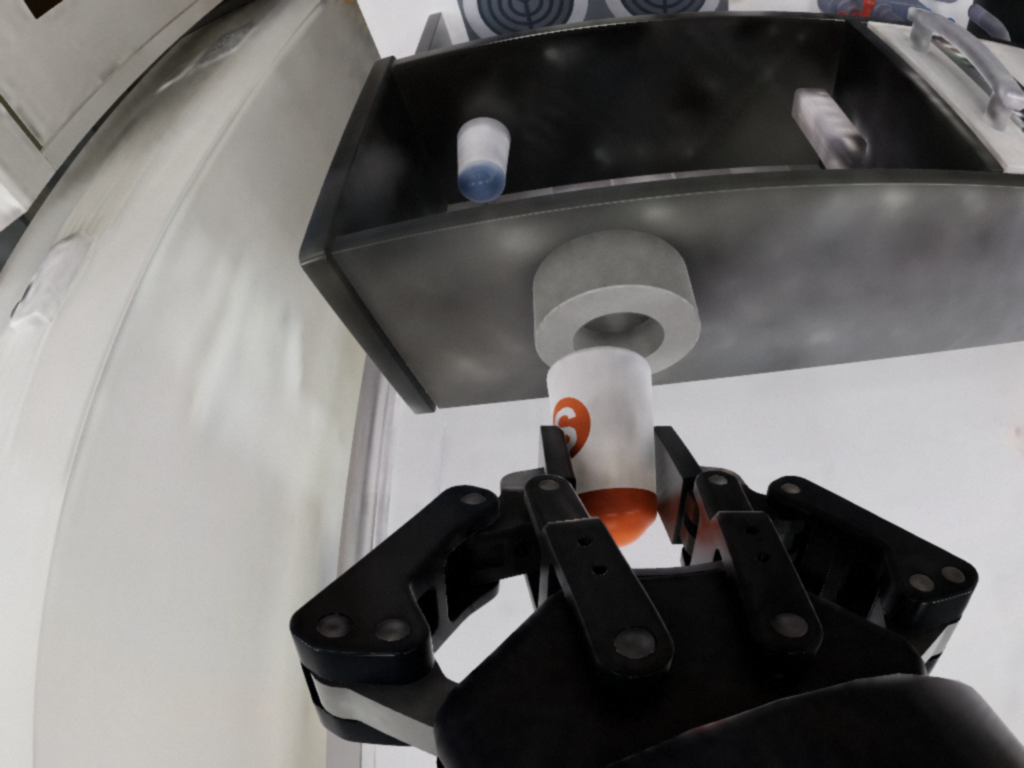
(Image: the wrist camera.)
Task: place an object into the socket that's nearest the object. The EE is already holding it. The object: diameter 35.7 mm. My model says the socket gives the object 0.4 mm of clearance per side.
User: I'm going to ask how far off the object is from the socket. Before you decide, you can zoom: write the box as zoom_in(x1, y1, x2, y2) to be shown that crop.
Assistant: zoom_in(430, 180, 830, 580)
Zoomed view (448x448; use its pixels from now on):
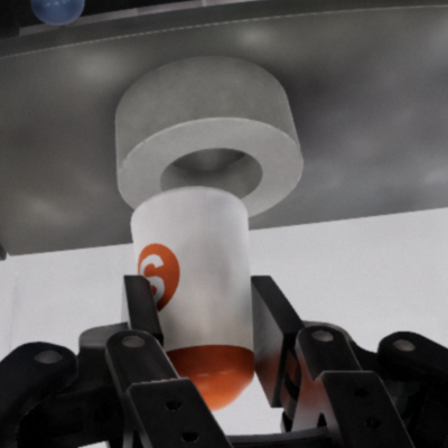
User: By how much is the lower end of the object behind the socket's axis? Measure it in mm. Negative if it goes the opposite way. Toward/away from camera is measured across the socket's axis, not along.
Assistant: -17
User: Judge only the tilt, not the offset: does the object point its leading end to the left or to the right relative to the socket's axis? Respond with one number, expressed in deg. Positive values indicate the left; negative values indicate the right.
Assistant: 0
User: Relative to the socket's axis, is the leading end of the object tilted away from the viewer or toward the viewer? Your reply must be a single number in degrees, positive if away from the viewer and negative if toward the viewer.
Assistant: -1
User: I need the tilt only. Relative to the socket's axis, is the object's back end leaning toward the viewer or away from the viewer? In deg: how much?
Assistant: 1 degree away
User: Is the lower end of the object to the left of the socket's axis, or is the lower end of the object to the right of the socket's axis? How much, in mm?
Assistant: 9 mm left
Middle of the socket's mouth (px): (211, 179)
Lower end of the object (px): (188, 215)
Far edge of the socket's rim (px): (213, 206)
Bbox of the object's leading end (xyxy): [130, 183, 245, 242]
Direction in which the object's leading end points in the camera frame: [-0.01, -0.88, 0.48]
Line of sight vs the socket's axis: 56 degrees
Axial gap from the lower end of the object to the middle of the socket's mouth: 24 mm
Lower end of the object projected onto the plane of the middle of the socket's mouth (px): (181, 153)
